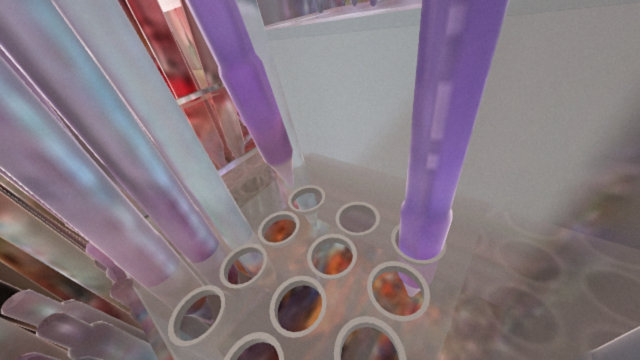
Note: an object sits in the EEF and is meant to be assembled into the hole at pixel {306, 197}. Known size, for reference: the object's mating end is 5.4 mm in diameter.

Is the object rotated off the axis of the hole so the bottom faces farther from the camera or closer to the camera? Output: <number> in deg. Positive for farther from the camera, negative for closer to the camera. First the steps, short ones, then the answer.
If it were straight, the object would be seen about 52° from end-on
It's seen about 48° from end-on
Its back end leans 52 - 48 = 4° closer to the camera, so its bottom points farther from the camera
Answer: 4

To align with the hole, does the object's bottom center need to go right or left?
right

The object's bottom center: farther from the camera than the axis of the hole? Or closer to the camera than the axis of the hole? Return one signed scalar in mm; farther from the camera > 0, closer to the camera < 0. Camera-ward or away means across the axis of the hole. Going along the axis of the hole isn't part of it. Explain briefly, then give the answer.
Bottom at (292, 186), hole at (306, 197)
Gap along the axis ≈ 0.9 mm
Pushed straight in, it lands at (292, 188)
Its miss has a component of 13.0 px farther from the camera
Scale that way ≈ 1.71 px/mm
Offset = 13.0 / 1.71 = 7.6 mm
Answer: 7.6

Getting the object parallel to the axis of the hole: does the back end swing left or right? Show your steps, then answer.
Bottom at (292, 186)
50 mm back along its center line: (228, 40)
If it were straight, that would be at (243, 35)
The difference has a component of 15.1 px left
At about 4.2 px/mm, that's 15.1 / 4.2 = 3.6 mm
Its back end leans asin(3.6 / 50) = 4° that way, so its bottom points right
Answer: right
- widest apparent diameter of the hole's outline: 32 px
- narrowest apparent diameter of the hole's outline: 21 px
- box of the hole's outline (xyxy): [291, 187, 322, 209]
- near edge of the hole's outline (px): (310, 208)
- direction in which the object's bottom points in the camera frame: [0.22, 0.70, 0.68]
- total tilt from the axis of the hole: 6 degrees
